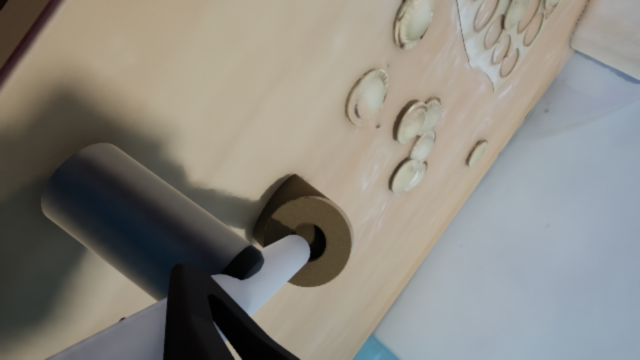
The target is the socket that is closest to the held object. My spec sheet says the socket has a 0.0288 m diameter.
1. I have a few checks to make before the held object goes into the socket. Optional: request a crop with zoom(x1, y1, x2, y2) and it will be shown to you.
zoom(250, 200, 360, 310)
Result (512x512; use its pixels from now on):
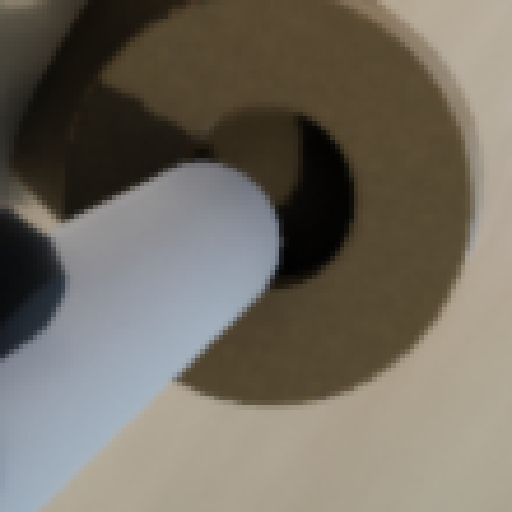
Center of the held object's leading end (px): [203, 239]
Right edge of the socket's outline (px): [355, 199]
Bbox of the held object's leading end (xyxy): [127, 161, 280, 317]
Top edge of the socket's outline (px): [263, 105]
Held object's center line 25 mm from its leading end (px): [166, 266]
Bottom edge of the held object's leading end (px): [203, 318]
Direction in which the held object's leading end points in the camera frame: [0.15, 0.01, 0.99]
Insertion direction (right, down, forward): [0.15, -0.01, 0.99]
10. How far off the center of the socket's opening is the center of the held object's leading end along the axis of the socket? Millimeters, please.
Hard to tell from nearly end-on: roughly 0 to 26 mm. A look from the side would help.
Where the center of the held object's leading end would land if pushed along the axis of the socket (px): [207, 236]
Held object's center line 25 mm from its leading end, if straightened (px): [166, 269]
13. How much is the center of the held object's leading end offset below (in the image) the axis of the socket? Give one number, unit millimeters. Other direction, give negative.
6
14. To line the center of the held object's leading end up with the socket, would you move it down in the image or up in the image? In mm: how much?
6 mm up
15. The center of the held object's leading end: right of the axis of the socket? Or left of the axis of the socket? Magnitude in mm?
9 mm left
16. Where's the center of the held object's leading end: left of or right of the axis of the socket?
Left
